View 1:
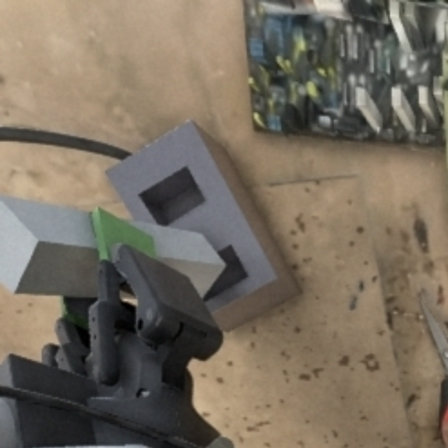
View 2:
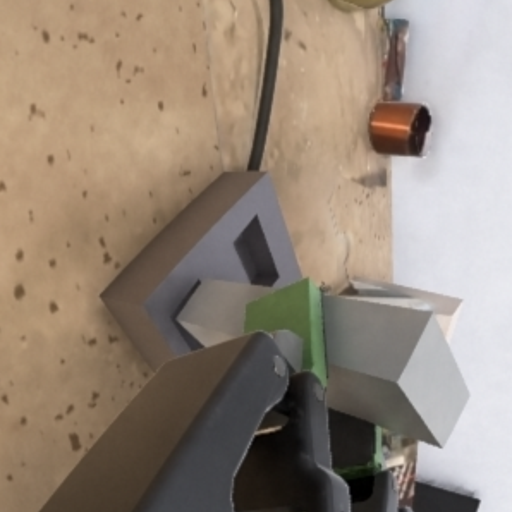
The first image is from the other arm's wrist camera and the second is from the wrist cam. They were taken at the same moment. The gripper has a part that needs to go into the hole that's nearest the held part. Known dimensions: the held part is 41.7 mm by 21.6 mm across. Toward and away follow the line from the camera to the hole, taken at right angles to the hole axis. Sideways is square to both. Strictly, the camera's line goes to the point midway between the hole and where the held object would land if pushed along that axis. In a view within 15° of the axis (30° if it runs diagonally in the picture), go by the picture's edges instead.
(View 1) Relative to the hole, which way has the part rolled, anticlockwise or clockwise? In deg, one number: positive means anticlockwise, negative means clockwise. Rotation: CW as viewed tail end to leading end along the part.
8

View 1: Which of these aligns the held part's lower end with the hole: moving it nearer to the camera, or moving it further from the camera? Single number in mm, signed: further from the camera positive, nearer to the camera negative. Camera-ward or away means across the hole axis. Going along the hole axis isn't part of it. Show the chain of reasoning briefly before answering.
View 1: leading end at (199, 269), hole at (217, 274)
View 2: leading end at (218, 328), hole at (202, 329)
Let g be the gap along the axis, d the offset away from view 1's camera, and s the offset downward in view 1
s ≈ 2.5 mm
In view 1 it looks 9.2 mm out along the axis: 0.63 g + 0.78 d = 9.2
In view 2 it looks 6.6 mm out along the axis: 0.76 g - 0.09 d - 0.64 s = 6.6
Solving: g = 11.1 mm, d = 2.8 mm
So: -2.8

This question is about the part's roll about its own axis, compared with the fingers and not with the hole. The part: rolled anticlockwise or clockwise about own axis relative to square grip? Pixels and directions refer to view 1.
Anticlockwise

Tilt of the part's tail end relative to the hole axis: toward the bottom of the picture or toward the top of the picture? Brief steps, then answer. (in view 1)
Leading end at (199, 269)
50 mm back along its center line: (128, 261)
If it were straight, that would be at (128, 235)
The difference has a component of 25.1 px toward the bottom of the picture
At about 1.76 px/mm, that's 25.1 / 1.76 = 14.3 mm
Its tail end leans asin(14.3 / 50) = 17° that way, so its leading end points toward the top of the picture
So: Down

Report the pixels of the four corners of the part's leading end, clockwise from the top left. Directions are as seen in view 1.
(201, 233), (227, 266), (198, 302), (172, 272)

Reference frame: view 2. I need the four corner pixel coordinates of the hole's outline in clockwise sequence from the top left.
(198, 278), (232, 342), (207, 377), (168, 314)

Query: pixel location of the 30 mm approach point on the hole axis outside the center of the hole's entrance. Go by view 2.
(254, 342)

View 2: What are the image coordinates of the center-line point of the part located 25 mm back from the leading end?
(252, 337)

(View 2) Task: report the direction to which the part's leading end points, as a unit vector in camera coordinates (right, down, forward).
[-0.72, -0.19, 0.67]

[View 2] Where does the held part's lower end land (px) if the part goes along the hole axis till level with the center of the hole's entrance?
(200, 323)

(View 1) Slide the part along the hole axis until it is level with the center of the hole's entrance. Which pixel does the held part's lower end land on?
(212, 275)
